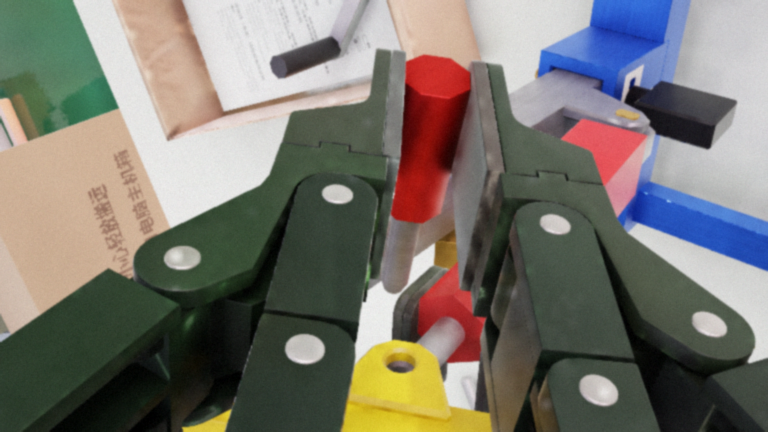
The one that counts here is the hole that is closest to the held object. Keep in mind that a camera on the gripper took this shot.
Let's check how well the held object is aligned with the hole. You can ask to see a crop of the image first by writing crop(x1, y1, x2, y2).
crop(290, 140, 550, 400)
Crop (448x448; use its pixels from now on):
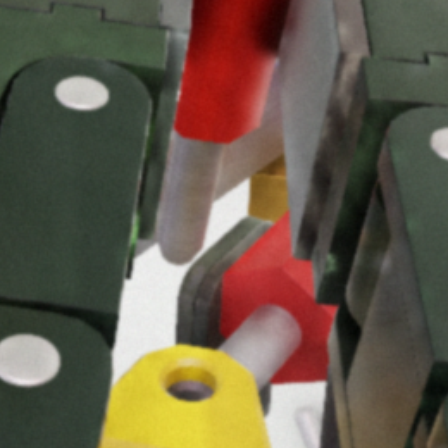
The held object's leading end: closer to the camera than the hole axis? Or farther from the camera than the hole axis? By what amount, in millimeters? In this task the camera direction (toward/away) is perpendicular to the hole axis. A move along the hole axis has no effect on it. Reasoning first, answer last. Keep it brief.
Leading end at [177, 251], hole at [191, 380]
Gap along the axis ≈ 8.4 mm
Pushed straight in, it lands at [174, 304]
Its miss has a component of 74.5 px farther from the camera
Scale that way ≈ 5.07 px/mm
Offset = 74.5 / 5.07 = 14.7 mm
Answer: farther, 14.7 mm
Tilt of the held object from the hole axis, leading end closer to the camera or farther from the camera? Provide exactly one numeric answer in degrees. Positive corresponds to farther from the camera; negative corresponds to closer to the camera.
14
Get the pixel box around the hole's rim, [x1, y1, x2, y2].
[164, 363, 217, 398]
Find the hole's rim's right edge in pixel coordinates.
[218, 382]
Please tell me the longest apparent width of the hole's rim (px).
54 px
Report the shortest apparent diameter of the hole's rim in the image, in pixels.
35 px
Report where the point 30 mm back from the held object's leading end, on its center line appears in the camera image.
[212, 80]
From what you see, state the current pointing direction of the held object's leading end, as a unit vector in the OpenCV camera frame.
[-0.12, 0.70, 0.70]
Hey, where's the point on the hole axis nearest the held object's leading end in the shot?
[194, 325]
